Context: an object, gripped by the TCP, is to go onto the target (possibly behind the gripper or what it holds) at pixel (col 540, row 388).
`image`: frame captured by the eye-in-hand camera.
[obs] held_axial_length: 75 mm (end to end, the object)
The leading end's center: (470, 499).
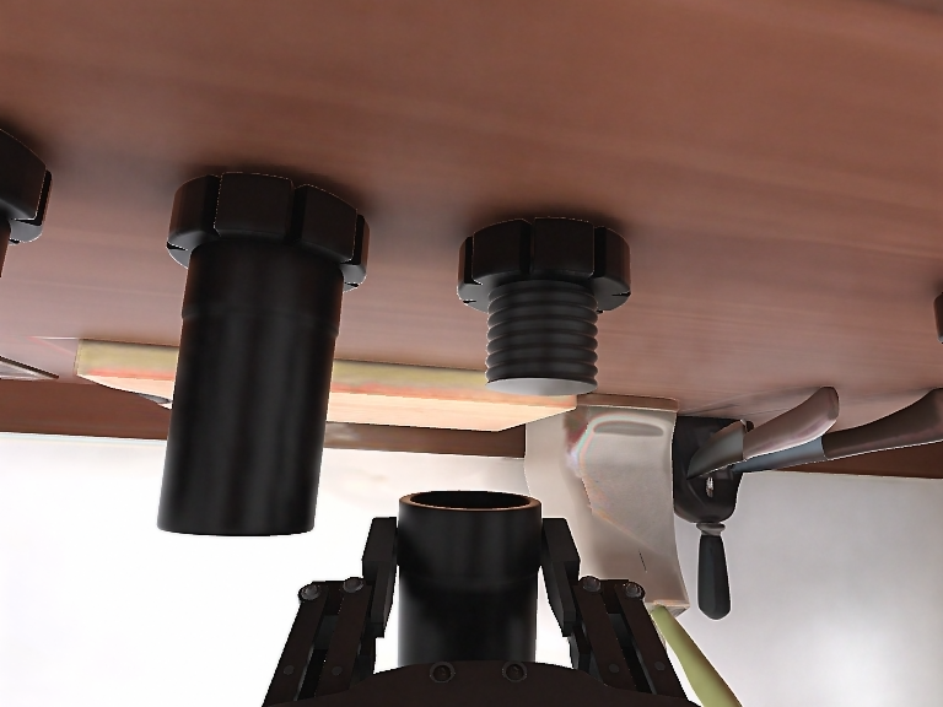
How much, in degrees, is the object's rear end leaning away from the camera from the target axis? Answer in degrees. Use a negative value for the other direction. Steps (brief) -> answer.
Leading end at (470, 499)
30 mm back along its center line: (467, 601)
If it were straight, that would be at (465, 604)
The difference has a component of 2.4 px away from the camera
At about 0.72 px/mm, that's 2.4 / 0.72 = 3.3 mm
Its rear end leans asin(3.3 / 30) = 6° that way, so its leading end points toward the camera
Final answer: 6
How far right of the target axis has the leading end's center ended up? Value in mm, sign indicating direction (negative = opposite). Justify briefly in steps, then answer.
Leading end at (470, 499), target at (540, 388)
Gap along the axis ≈ 35.0 mm
Pushed straight on, it lands at (475, 385)
Its miss has a component of 65.6 px left
Scale that way ≈ 3.16 px/mm
Offset = 65.6 / 3.16 = 20.8 mm
Final answer: -20.8
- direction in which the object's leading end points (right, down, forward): [0.02, -0.99, 0.10]
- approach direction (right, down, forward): [0.04, -0.98, 0.21]
